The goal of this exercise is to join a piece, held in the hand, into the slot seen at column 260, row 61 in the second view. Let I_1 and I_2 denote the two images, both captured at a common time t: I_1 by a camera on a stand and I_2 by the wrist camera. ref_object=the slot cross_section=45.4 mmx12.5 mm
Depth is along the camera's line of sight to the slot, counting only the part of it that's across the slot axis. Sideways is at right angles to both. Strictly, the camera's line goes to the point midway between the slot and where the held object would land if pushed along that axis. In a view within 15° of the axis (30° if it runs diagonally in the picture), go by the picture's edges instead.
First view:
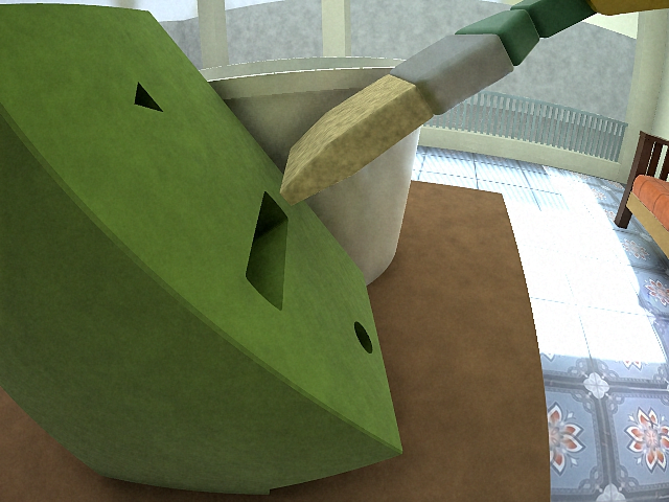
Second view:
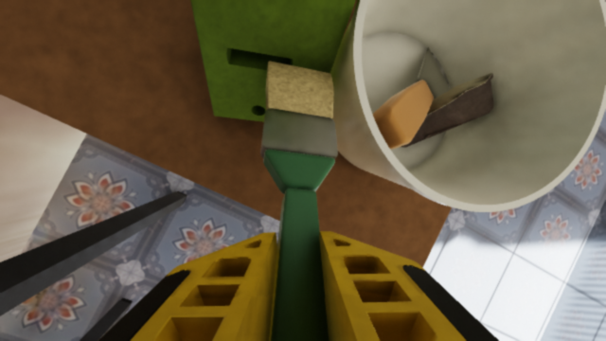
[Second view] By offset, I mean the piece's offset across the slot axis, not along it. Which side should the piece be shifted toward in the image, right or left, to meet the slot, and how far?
Left, 27.6 mm

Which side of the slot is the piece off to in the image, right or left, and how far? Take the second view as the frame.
Right, 27.6 mm

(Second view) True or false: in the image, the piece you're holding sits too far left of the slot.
False

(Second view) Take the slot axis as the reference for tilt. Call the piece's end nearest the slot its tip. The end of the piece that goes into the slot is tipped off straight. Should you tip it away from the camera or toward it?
toward

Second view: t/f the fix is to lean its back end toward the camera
false

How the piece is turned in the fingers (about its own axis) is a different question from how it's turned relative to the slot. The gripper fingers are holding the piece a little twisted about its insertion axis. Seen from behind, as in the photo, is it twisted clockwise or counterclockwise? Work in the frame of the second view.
Clockwise

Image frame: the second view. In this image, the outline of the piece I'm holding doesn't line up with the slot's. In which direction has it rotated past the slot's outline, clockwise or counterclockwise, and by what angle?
Clockwise, 2°.

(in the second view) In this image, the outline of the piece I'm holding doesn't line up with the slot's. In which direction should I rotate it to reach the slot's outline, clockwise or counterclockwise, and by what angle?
Counterclockwise, 2°.

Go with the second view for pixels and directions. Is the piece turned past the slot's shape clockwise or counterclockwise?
clockwise
